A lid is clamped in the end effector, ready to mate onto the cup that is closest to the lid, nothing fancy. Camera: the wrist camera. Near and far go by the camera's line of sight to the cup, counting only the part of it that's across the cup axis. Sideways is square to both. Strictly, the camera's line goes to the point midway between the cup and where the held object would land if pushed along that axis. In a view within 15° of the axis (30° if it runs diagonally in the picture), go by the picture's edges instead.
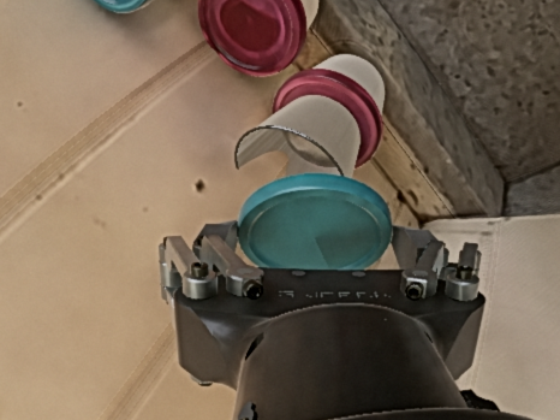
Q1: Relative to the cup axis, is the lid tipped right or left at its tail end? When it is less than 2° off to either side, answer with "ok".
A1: Right

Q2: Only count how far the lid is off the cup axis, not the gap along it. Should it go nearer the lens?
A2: No

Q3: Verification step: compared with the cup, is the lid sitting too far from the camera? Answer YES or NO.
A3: NO
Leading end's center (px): (314, 228)
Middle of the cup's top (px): (288, 179)
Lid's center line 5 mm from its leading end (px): (314, 235)
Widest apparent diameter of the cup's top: 126 px
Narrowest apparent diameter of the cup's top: 81 px
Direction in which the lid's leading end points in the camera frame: [-0.02, -0.57, 0.82]
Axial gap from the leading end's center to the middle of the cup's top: 32.4 mm
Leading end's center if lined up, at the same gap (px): (262, 215)
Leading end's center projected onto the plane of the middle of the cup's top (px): (336, 188)
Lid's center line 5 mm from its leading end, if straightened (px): (310, 235)
